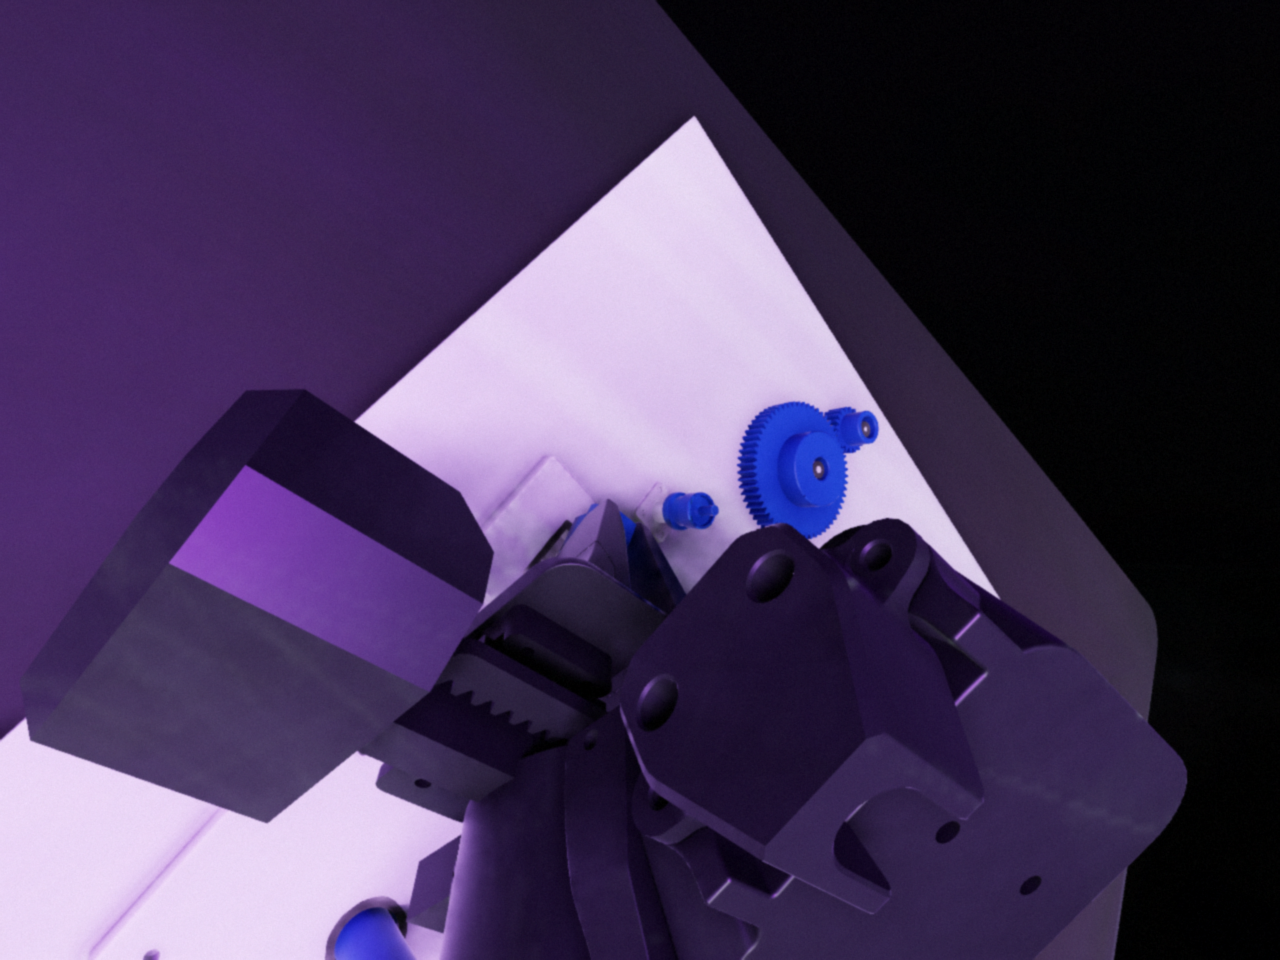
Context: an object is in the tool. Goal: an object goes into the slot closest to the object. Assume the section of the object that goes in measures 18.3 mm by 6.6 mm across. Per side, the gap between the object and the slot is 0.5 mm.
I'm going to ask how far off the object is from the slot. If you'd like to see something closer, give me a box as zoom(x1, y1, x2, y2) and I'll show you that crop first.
zoom(490, 450, 650, 610)
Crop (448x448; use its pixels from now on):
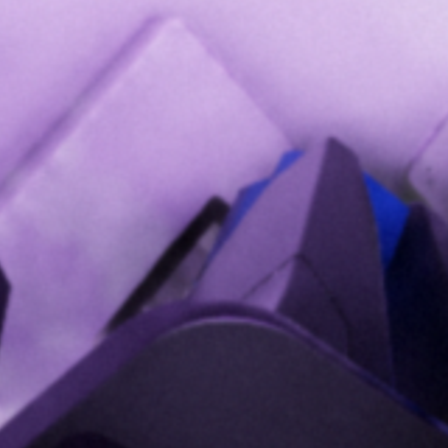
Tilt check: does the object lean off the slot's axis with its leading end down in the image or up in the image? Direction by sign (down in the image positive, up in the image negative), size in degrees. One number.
11
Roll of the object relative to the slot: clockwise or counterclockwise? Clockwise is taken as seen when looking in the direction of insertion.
Counterclockwise
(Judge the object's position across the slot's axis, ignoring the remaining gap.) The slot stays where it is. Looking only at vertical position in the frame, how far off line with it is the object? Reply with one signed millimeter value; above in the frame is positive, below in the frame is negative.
+3.9 mm
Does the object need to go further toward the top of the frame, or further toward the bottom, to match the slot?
Further toward the bottom
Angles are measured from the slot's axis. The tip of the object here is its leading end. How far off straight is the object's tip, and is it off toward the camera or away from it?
4°, toward the camera
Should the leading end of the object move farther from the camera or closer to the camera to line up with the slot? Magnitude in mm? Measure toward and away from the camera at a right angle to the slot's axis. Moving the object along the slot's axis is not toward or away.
Farther, 2.6 mm
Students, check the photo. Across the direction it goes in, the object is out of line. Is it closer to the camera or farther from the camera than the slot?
Closer
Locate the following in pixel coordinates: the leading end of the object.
[230, 267]
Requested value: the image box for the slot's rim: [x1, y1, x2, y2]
[117, 218, 254, 380]
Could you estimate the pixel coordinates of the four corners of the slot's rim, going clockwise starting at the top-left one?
[216, 218], [254, 259], [159, 380], [117, 339]
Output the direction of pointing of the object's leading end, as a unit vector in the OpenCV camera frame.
[-0.63, 0.24, 0.74]
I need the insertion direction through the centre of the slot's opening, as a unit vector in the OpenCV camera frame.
[-0.57, 0.06, 0.82]
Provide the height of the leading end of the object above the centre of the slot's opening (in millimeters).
14.8 mm
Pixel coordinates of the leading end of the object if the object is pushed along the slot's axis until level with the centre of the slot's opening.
[171, 265]
